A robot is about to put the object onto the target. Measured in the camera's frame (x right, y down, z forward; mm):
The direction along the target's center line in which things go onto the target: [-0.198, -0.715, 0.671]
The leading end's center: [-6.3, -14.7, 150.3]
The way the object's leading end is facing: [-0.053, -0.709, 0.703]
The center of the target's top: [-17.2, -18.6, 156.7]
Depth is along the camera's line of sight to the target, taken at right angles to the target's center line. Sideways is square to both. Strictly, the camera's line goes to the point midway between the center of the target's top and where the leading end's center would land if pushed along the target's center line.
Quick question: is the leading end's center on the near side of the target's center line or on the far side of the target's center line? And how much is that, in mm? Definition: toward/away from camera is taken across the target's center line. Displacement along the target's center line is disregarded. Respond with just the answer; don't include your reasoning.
0.9 mm to the near side
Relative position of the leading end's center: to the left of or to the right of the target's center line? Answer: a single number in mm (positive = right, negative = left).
9.4
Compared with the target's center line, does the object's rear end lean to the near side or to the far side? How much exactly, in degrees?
3° to the near side
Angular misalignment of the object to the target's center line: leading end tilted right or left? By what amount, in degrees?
8° right
